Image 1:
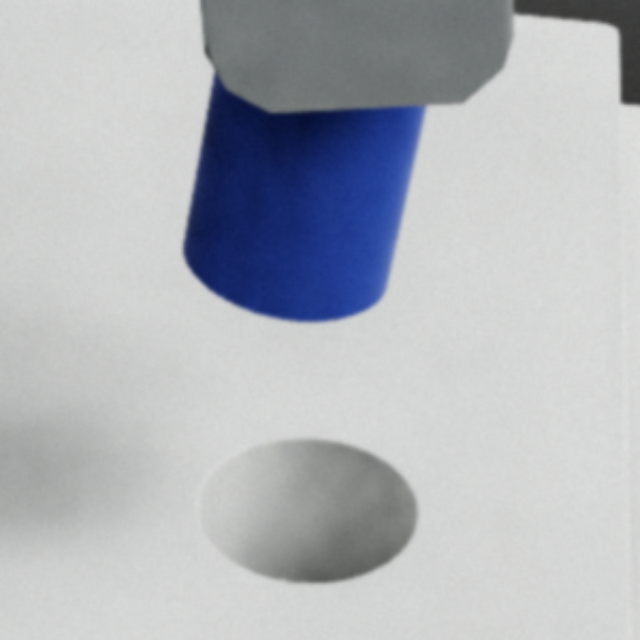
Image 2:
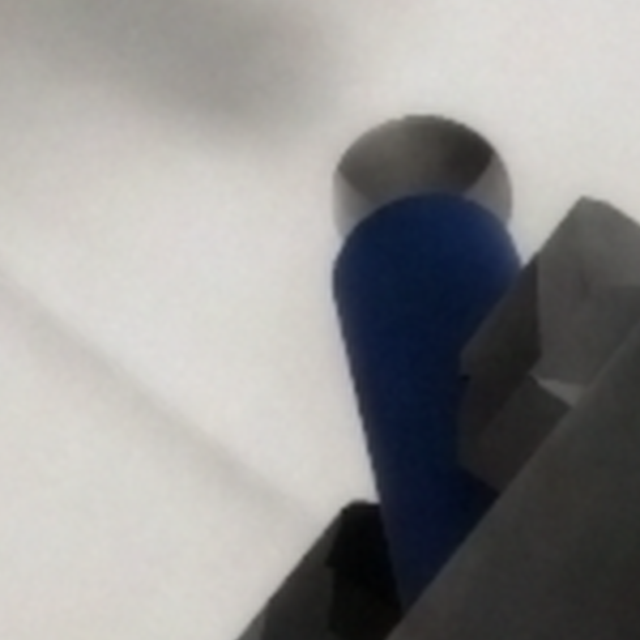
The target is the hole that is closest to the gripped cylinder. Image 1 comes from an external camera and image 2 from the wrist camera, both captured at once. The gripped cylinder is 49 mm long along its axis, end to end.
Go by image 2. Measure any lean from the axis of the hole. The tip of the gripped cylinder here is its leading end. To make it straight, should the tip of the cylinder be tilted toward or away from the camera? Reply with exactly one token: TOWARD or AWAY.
AWAY
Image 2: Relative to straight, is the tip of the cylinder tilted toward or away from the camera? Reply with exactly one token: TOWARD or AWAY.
TOWARD
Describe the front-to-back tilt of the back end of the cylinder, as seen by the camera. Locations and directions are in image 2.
Leaning away from the camera
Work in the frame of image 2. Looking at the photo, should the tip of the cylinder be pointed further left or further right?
It should be pointed further right.
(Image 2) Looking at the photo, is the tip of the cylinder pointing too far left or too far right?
It's pointing too far left.
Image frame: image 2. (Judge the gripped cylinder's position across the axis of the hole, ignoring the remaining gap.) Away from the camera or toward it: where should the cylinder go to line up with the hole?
Away from it
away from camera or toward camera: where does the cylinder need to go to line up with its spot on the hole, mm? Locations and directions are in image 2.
away from camera, 3.5 mm
